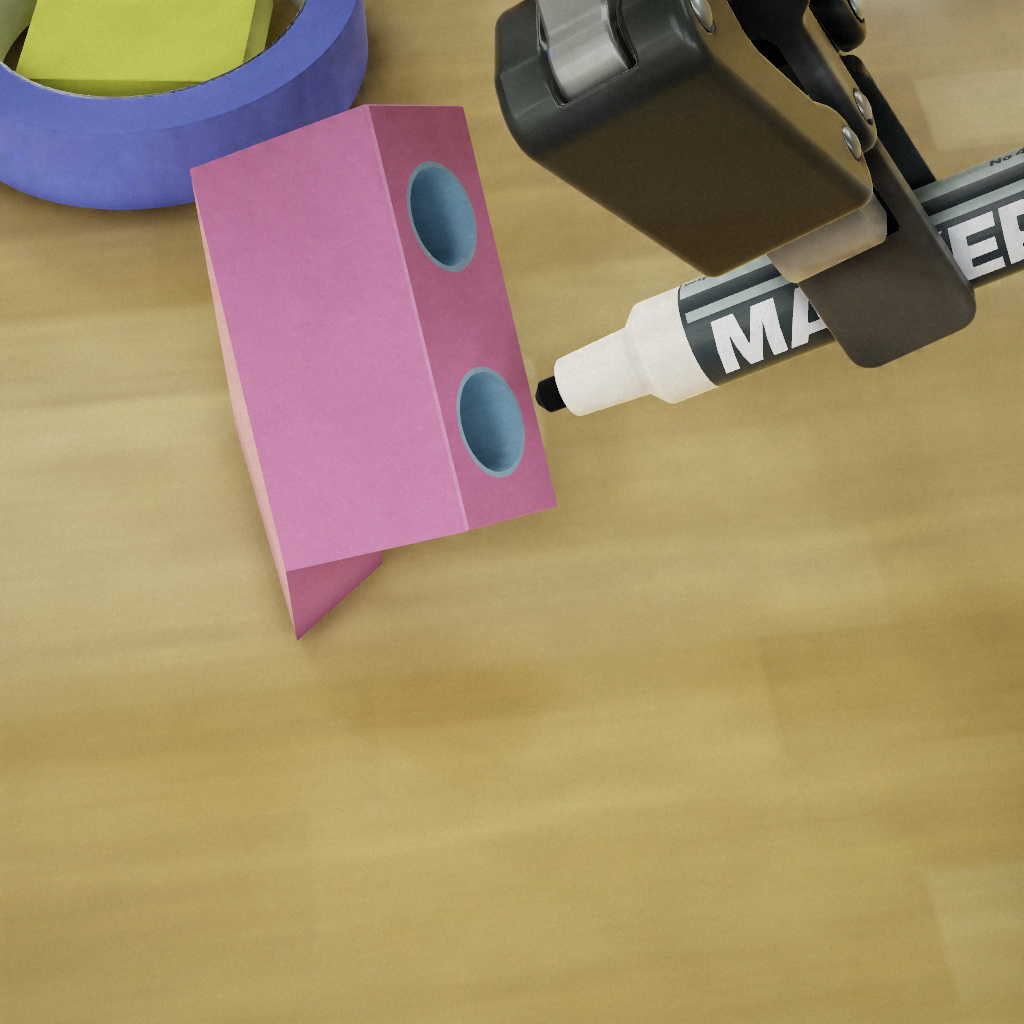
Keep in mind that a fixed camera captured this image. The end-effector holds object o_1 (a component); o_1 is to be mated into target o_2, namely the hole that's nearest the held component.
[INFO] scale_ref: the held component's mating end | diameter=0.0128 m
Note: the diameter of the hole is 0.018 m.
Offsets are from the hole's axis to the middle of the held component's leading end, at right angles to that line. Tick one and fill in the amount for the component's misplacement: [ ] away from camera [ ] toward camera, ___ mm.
Toward camera, 4.0 mm

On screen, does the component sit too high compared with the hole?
Yes

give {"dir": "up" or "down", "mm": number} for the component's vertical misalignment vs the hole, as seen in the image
{"dir": "up", "mm": 1.7}

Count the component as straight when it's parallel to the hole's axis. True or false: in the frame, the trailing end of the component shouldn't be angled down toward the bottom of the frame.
False

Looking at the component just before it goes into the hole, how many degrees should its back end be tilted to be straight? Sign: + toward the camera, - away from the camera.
+13°

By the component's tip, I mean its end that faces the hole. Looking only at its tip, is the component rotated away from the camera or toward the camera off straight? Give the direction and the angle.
Toward the camera, 13°
